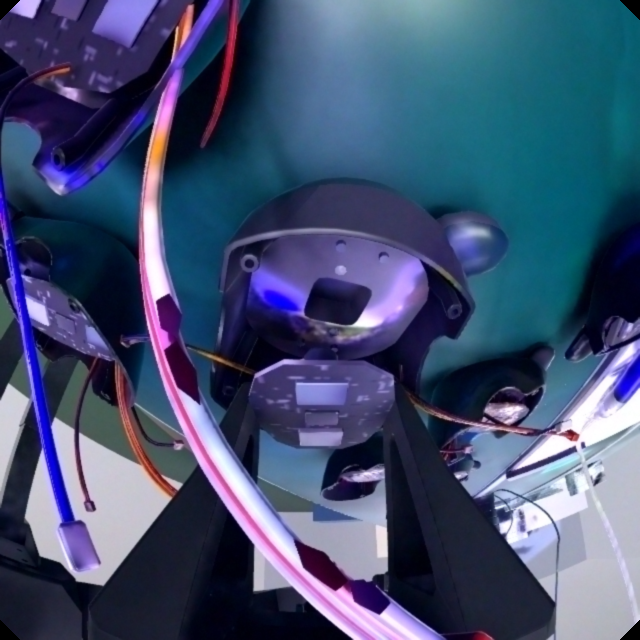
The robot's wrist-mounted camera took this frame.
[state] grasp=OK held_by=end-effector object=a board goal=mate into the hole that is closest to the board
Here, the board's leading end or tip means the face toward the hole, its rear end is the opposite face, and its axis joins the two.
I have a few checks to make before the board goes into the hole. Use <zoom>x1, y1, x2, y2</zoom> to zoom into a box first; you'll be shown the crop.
<zoom>220, 230, 480, 490</zoom>
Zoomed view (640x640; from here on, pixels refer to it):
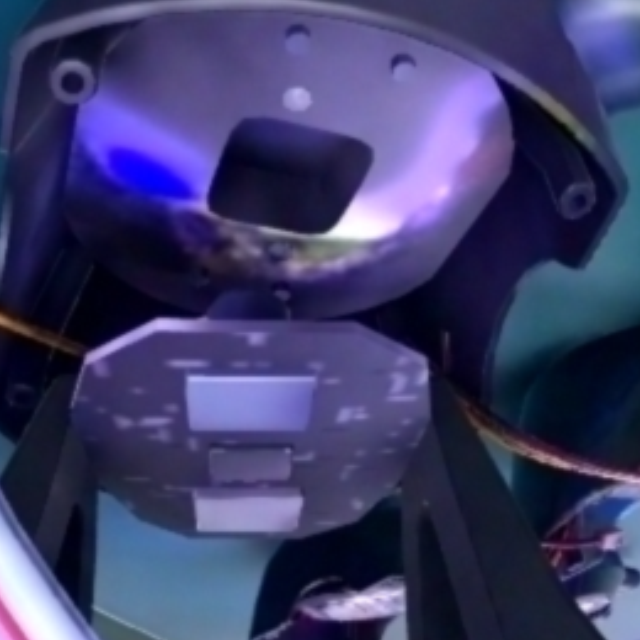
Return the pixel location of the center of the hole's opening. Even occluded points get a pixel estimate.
[288, 180]
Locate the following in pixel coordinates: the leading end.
[248, 307]
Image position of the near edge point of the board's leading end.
[246, 282]
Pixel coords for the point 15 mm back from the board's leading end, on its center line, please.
[249, 398]
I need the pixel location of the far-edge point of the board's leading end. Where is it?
[250, 329]
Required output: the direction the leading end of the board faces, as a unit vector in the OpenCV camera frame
[-0.01, -0.75, 0.66]
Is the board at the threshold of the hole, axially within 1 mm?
no
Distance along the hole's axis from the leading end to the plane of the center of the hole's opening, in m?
0.0130 m
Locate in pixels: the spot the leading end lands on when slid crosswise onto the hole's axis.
[292, 250]
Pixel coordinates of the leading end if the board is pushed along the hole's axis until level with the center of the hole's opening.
[248, 239]
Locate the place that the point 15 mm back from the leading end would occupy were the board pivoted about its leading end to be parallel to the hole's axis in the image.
[249, 398]
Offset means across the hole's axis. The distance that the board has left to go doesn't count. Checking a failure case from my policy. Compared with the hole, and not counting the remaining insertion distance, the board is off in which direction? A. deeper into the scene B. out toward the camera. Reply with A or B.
A
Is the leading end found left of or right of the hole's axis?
left
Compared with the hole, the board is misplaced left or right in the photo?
Left
